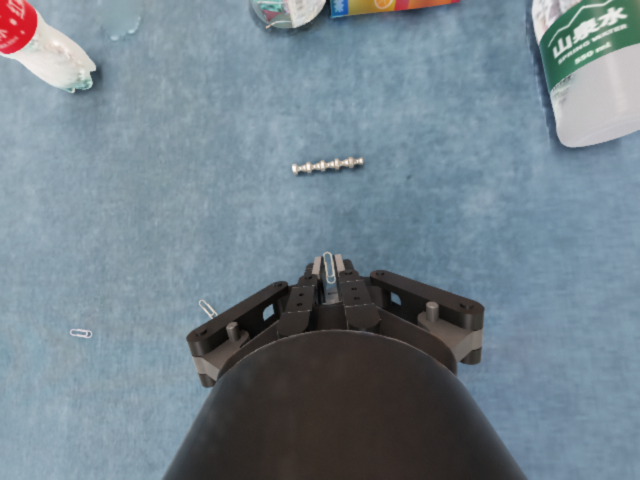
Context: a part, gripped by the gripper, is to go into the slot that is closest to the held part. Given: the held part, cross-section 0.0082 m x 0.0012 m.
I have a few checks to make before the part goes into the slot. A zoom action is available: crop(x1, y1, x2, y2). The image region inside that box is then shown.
crop(270, 240, 370, 340)
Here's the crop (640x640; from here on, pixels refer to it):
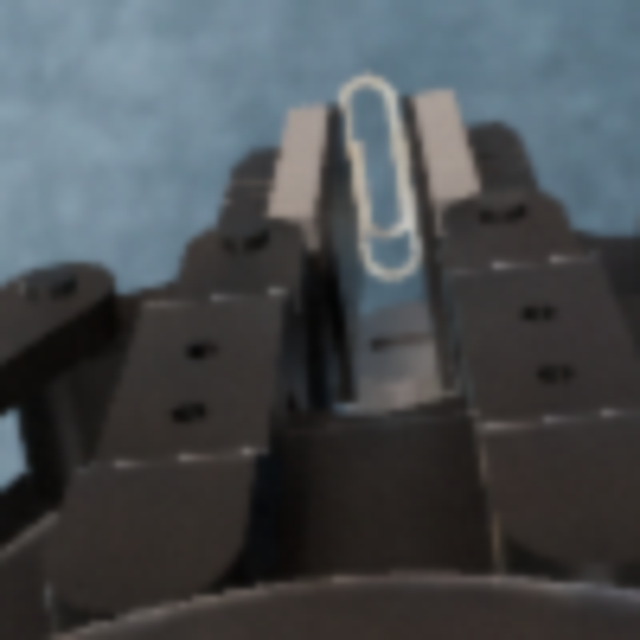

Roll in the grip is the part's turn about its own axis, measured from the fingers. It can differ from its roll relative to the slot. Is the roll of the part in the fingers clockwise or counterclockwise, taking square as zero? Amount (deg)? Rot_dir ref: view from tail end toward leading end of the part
Hard to tell from this view: probably between 38° clockwise and 5° counterclockwise. A closer look or another angle would help.

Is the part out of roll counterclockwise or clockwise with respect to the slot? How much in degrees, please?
Can't tell exactly from this view: somewhere between 20° clockwise and 22° counterclockwise. A closer look or another angle would help.

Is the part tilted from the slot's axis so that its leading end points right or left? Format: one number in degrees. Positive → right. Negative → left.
-2
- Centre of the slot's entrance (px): [405, 340]
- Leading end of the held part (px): [394, 278]
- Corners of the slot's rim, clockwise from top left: [369, 339], [440, 329], [441, 340], [369, 350]
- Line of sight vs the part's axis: 62°
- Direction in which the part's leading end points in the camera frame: [0.13, 0.95, 0.28]
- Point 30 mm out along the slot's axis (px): [369, 138]
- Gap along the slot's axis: 8.1 mm
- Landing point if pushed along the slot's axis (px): [404, 330]
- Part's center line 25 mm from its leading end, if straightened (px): [364, 108]
